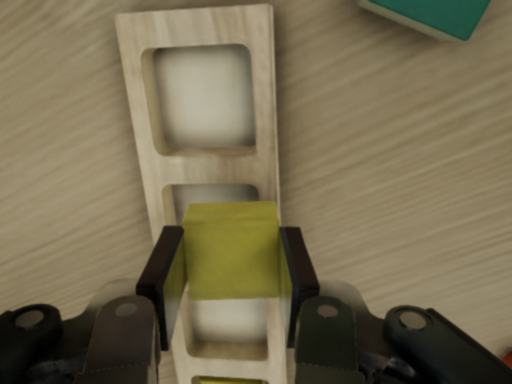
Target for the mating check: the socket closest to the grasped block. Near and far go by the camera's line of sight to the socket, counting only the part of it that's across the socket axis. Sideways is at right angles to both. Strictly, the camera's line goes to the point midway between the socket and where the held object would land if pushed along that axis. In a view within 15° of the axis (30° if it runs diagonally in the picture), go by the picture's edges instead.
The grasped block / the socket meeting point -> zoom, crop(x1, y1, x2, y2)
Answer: crop(90, 60, 390, 360)
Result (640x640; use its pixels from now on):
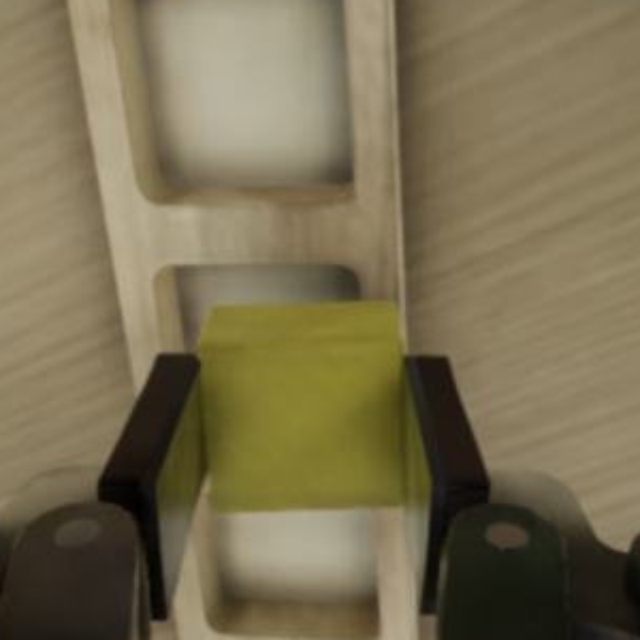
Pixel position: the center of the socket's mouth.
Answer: x=262, y=360
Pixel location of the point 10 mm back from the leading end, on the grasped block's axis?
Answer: x=305, y=411
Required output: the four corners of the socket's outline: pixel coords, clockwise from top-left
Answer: x=149, y=265, x=359, y=264, x=369, y=449, x=177, y=444
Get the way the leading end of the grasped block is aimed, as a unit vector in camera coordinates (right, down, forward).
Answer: [-0.02, -0.36, 0.93]
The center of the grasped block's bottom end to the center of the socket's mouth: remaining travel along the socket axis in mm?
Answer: 11.7 mm
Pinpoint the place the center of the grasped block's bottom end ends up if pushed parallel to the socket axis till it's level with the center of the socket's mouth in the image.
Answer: x=318, y=351
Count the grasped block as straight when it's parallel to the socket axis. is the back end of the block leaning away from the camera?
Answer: no
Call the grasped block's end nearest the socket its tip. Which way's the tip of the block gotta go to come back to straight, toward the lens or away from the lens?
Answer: Toward
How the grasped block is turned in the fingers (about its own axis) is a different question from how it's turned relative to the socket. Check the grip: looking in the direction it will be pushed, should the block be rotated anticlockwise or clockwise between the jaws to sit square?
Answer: It should be rotated clockwise between the jaws.
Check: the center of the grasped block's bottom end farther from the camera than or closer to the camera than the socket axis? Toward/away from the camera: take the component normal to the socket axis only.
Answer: closer
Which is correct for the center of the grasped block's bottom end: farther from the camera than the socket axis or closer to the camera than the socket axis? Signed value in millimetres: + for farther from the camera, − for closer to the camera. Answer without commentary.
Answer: -6.4
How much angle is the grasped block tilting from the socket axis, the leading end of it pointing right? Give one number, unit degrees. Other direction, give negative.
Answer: -7
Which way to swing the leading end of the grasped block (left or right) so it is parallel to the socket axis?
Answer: right
